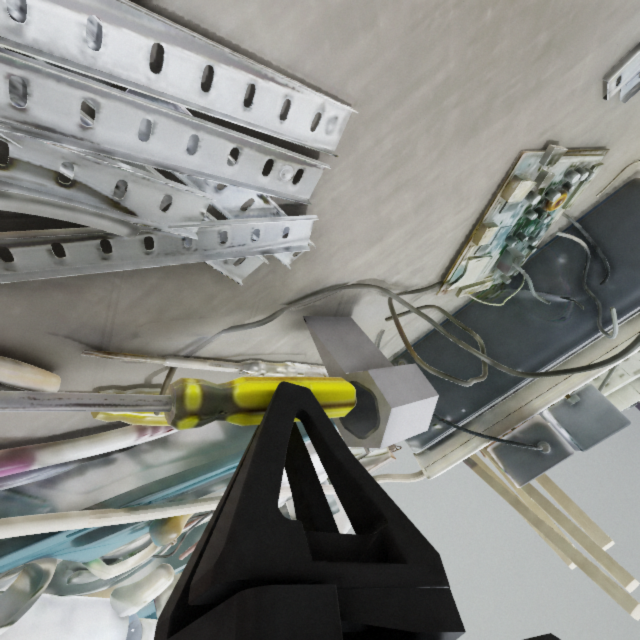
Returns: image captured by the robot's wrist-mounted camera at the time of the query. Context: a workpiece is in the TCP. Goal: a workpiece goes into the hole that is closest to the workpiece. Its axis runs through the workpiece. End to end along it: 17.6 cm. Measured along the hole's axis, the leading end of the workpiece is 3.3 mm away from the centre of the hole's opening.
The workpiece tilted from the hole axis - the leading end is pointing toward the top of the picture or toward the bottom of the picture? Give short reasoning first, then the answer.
Leading end at (349, 397)
50 mm back along its center line: (262, 398)
If it were straight, that would be at (268, 414)
The difference has a component of 16.5 px toward the top of the picture
At about 2.44 px/mm, that's 16.5 / 2.44 = 6.8 mm
Its back end leans asin(6.8 / 50) = 8° that way, so its leading end points toward the bottom of the picture
Answer: down
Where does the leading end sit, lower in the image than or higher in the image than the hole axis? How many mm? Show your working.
Leading end at (349, 397), hole at (357, 409)
Gap along the axis ≈ 3.3 mm
Pushed straight in, it lands at (353, 396)
Its miss has a component of 13.9 px toward the top of the picture
Scale that way ≈ 2.0 px/mm
Offset = 13.9 / 2.0 = 7.0 mm
Answer: 7.0 mm higher
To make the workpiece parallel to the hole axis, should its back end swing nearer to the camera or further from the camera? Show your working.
If it were straight, the workpiece would be seen about 43° from end-on
It's seen about 47° from end-on
Its back end leans 47 - 43 = 4° further from the camera, so its leading end points nearer to the camera
Answer: nearer
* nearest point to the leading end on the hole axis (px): (352, 410)
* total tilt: 9 degrees
